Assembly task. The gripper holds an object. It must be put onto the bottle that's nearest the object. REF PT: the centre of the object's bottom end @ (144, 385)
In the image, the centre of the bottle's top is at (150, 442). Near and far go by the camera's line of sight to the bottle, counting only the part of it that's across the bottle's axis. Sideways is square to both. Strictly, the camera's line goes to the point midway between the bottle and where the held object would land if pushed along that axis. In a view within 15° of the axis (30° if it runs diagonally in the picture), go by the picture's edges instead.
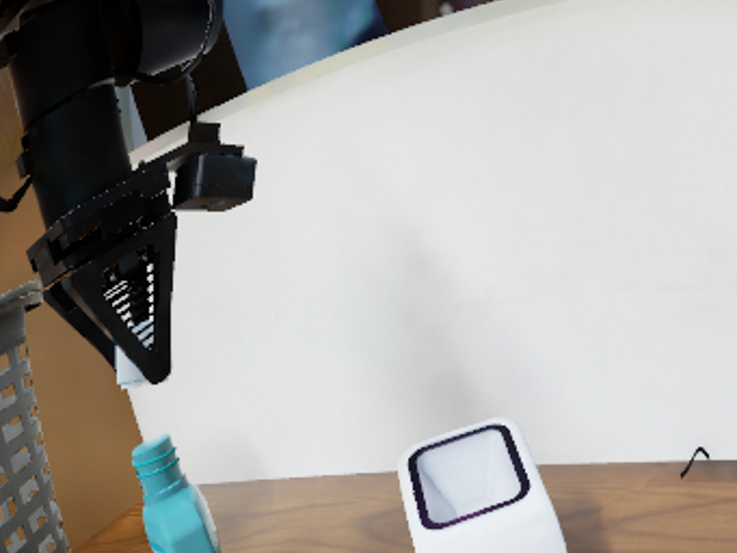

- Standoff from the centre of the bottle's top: 29.7 mm
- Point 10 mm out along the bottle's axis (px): (144, 425)
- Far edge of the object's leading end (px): (143, 385)
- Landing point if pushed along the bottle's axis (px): (159, 437)
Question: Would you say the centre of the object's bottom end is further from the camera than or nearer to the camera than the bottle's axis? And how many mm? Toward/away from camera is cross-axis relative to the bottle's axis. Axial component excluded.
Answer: Can't tell exactly from this view: probably between 20.0 mm nearer and 9.0 mm further. I'd look again from closer, or from another side.
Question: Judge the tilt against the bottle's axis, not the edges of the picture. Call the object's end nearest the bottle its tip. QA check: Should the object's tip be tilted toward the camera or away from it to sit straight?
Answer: The tip should be tilted 6° away from the camera.
